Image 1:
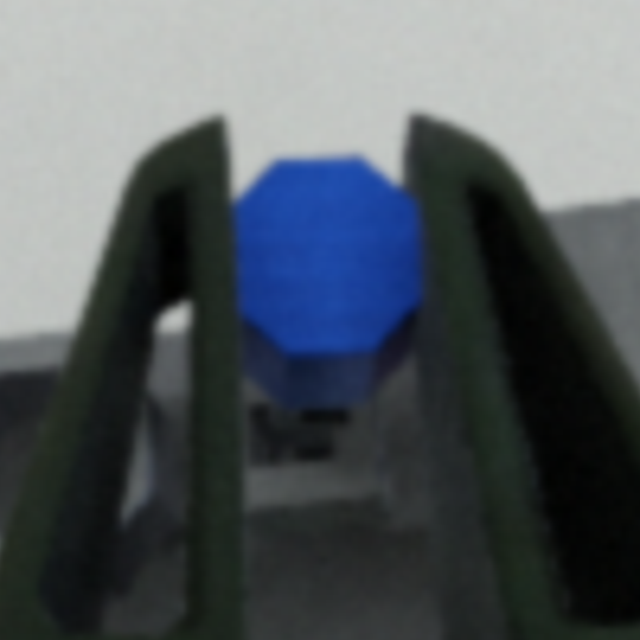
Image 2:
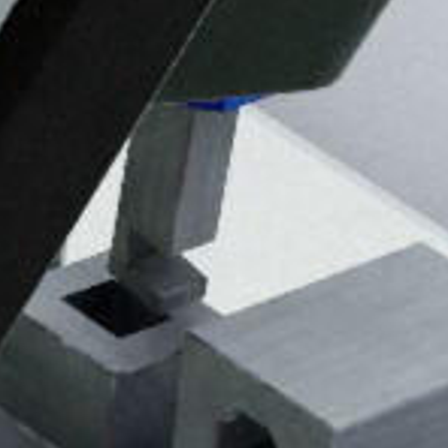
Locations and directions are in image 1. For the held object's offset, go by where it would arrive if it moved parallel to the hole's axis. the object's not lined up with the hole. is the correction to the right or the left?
to the left
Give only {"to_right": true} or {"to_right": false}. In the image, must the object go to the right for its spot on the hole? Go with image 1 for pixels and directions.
{"to_right": false}
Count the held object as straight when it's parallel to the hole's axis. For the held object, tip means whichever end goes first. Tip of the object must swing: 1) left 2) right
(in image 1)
2
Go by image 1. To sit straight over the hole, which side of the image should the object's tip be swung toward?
Right
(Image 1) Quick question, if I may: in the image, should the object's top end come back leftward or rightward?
It should come back 7° leftward.
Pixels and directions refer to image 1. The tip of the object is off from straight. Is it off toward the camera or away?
away
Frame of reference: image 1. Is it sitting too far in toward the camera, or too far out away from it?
Too far out away from it
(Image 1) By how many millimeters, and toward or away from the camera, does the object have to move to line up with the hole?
1.6 mm toward the camera.
